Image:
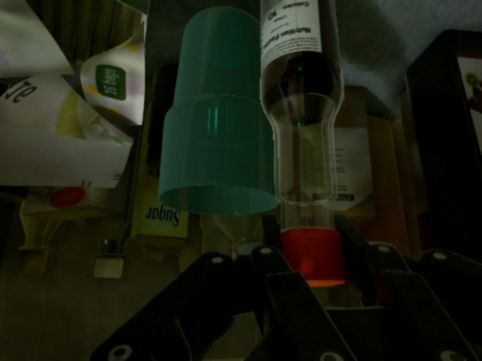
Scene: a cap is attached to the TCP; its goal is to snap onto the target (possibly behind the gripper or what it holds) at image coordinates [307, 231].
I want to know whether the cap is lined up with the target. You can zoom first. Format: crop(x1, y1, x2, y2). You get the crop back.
crop(260, 200, 360, 300)
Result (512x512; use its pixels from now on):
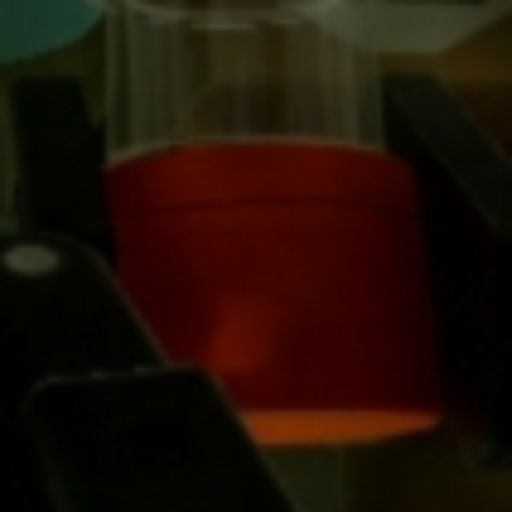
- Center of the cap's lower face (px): (240, 183)
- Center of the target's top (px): (244, 158)
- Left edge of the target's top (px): (107, 160)
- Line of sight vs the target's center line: 81.1 deg
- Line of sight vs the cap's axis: 76.6 deg
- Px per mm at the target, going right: 10.6
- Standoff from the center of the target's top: 2.4 mm
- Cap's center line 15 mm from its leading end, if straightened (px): (248, 346)
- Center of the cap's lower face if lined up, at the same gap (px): (245, 183)
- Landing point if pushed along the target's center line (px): (239, 158)

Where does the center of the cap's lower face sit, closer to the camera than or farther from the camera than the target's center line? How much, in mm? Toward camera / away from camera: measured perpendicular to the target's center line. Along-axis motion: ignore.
Hard to tell from this view: probably between 7.0 mm closer and 6.0 mm farther. A closer look or another angle would help.

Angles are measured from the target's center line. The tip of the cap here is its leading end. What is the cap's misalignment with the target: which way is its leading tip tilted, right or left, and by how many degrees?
Left, 2.8 degrees

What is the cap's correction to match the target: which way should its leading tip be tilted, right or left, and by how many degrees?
Right, 2.8 degrees

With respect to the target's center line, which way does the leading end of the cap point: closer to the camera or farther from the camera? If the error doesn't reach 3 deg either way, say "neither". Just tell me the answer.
Farther
